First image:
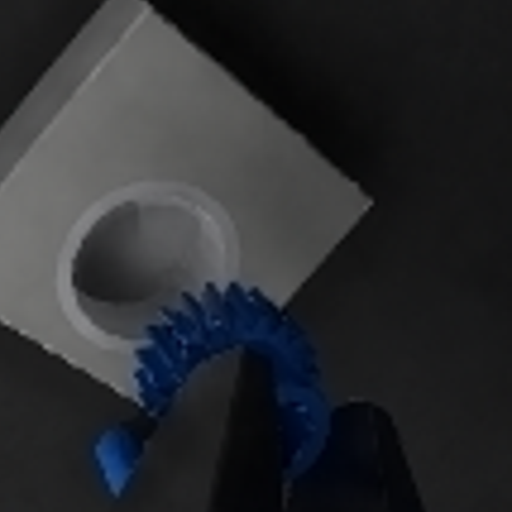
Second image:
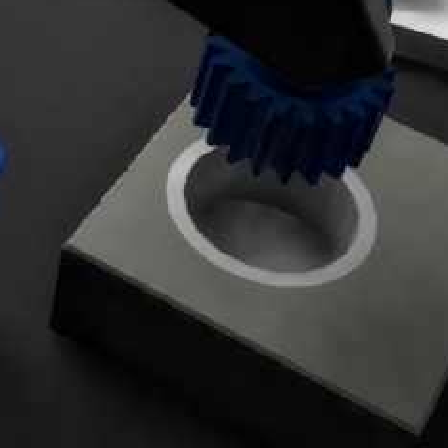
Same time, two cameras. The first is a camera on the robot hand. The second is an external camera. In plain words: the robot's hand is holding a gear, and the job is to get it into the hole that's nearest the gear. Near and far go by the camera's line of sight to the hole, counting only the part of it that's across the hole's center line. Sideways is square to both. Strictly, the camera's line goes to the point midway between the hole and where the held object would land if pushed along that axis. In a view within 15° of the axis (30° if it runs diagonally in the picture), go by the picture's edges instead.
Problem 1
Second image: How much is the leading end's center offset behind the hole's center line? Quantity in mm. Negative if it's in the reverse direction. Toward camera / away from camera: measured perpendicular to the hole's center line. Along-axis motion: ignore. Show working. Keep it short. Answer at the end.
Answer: The second image: leading end at (280, 116), hole at (271, 203)
The first image: leading end at (212, 356), hole at (150, 270)
Let g be the gap along the axis, d the offset away from the second image's camera, and s the offset to the right in the second image
s ≈ -2.2 mm
In the second image it looks 10.3 mm out along the axis: 0.71 g + 0.71 d + 0.01 s = 10.3
In the first image it looks 14.2 mm out along the axis: 0.5 g - 0.74 d - 0.46 s = 14.2
Solving: g = 19.3 mm, d = -4.8 mm
Answer: -4.8
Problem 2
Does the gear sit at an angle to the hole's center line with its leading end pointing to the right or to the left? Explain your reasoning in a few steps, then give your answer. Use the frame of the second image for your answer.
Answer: Leading end at (280, 116)
10 mm back along its center line: (301, 56)
If it were straight, that would be at (298, 54)
The difference has a component of 3.0 px to the right
At about 8.78 px/mm, that's 3.0 / 8.78 = 0.3 mm
Its back end leans asin(0.3 / 10) = 2° that way, so its leading end points to the left
Answer: left
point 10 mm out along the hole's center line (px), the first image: (169, 300)
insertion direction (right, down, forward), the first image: [-0.34, -0.49, 0.80]
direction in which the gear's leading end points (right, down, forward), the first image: [-0.37, -0.46, 0.81]
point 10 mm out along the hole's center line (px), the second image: (288, 150)
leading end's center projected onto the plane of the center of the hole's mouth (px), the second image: (247, 223)
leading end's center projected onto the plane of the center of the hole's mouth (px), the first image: (170, 293)
